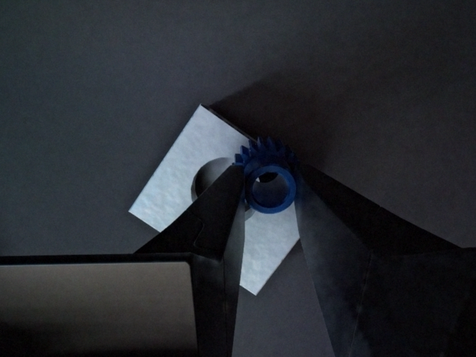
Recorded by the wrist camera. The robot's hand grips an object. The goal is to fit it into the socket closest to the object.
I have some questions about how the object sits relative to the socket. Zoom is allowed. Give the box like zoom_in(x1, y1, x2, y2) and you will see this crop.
zoom_in(150, 90, 370, 310)
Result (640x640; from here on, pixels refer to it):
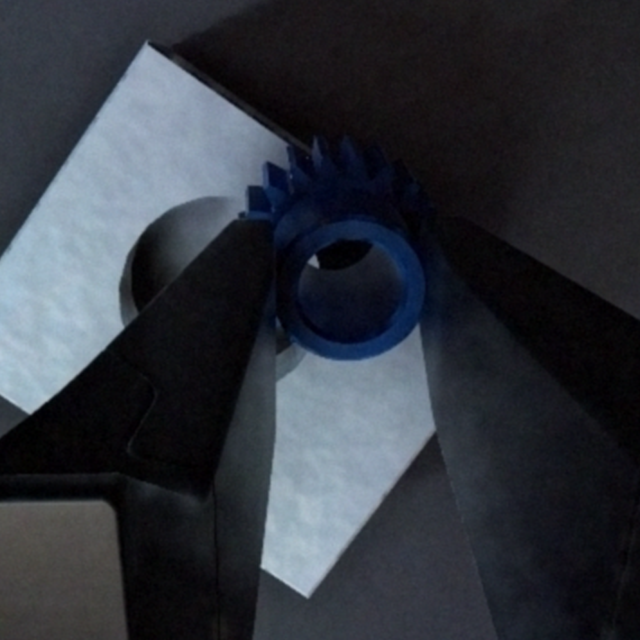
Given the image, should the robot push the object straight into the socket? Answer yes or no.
No. Tilt the object's back end 10° up in the image, pivoting on its leading end. Shift the object 13.1 mm left and 9.1 mm down in the image. Then guide it straight in.
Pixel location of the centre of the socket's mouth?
(221, 298)
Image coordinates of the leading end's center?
(333, 228)
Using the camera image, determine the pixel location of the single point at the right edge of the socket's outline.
(325, 298)
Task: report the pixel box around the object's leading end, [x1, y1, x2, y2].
[237, 134, 429, 316]
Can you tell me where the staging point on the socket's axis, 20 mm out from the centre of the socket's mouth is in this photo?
(214, 337)
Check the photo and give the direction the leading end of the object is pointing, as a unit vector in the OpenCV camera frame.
[-0.01, -0.33, 0.94]
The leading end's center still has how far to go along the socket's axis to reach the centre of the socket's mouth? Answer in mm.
Unclear from nearly end-on: roughly 0 to 14 mm. A look from the side would help.
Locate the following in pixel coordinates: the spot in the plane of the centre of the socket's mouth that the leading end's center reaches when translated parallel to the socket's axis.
(331, 224)
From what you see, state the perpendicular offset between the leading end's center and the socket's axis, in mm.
16.0 mm
